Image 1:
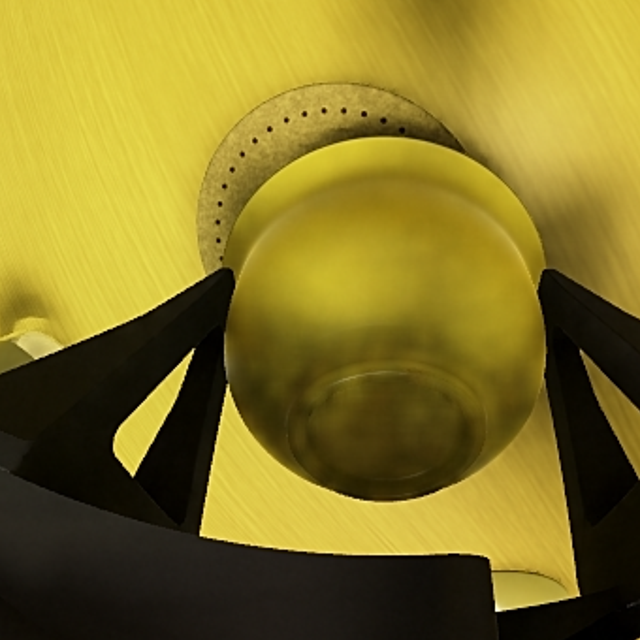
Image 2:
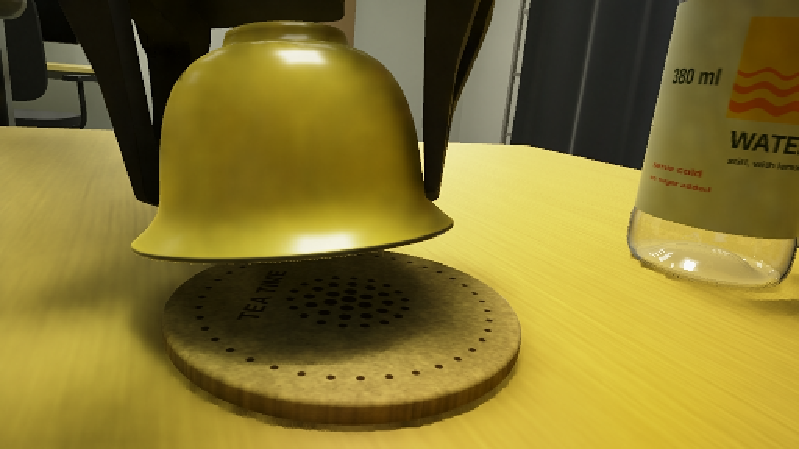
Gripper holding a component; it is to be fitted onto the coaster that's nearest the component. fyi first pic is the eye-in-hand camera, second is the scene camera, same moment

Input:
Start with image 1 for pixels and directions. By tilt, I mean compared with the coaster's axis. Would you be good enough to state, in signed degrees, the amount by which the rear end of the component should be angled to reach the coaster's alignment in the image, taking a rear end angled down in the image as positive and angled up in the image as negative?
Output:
-6°

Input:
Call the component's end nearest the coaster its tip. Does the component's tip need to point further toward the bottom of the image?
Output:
Yes

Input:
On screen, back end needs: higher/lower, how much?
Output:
Higher, 6°

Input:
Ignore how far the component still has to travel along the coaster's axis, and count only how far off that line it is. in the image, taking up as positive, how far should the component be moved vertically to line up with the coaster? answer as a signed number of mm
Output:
+13.6 mm

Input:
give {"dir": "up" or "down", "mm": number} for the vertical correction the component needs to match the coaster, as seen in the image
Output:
{"dir": "up", "mm": 13.6}

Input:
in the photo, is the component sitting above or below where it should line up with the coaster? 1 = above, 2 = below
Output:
2

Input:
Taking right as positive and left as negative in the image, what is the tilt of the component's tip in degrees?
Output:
-8°

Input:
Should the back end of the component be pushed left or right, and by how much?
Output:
Left, 8°

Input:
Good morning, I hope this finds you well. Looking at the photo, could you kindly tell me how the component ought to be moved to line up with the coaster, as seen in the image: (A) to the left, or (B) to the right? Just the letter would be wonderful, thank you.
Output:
A

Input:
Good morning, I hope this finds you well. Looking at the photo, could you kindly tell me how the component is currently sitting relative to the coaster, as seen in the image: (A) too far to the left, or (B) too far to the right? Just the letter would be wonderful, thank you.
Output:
B
